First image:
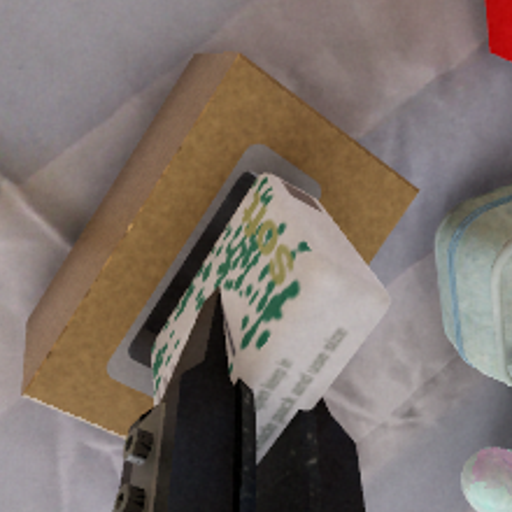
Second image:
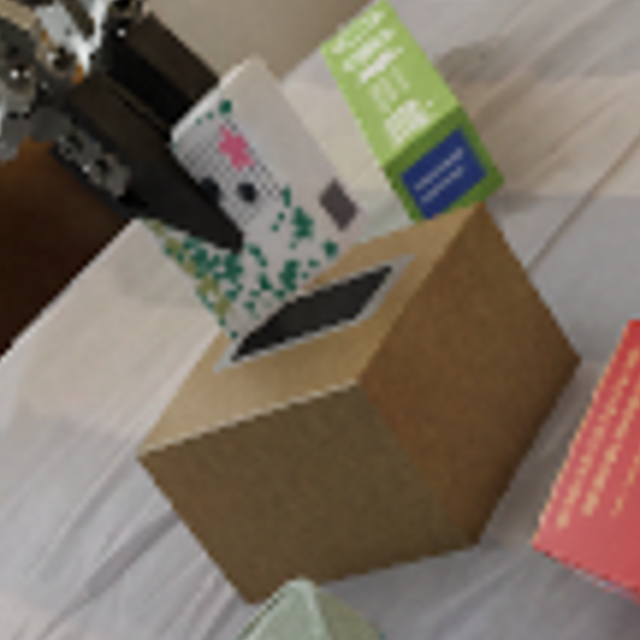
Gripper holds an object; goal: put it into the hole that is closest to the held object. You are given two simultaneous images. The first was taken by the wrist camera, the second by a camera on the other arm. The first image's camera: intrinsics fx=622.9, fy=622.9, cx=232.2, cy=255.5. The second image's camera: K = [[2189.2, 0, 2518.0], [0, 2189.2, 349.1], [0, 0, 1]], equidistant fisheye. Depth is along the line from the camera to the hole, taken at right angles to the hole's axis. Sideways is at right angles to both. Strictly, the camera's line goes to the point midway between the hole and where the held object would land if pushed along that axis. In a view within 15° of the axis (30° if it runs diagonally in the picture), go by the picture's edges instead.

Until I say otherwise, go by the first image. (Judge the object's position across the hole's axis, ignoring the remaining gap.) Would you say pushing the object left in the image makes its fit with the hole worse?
No

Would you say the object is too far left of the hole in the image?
No

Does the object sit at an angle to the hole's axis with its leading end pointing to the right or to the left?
Right

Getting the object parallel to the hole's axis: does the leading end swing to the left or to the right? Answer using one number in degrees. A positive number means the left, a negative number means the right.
+7.0

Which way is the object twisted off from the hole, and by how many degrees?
Counterclockwise, 5.3°

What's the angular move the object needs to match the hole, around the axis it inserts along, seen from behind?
5.3 degrees clockwise

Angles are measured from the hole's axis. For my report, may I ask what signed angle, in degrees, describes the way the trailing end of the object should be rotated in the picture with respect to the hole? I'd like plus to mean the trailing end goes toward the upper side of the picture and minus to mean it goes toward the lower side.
+8.3°

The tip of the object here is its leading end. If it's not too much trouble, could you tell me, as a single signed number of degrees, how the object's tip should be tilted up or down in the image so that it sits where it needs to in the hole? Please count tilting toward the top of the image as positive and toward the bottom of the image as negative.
-8.3°

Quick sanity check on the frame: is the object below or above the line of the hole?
Above

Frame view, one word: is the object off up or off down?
up
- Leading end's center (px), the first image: (230, 276)
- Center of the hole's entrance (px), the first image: (214, 280)
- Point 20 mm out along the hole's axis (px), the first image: (235, 308)
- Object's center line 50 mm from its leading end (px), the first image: (271, 403)
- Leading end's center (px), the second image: (302, 282)
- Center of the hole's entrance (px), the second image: (309, 313)
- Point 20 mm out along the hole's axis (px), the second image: (267, 248)
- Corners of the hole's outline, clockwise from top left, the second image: (265, 309), (396, 262), (357, 318), (227, 362)
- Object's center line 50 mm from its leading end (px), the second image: (183, 123)
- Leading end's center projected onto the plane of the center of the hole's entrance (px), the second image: (319, 309)
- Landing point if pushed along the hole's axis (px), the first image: (222, 266)
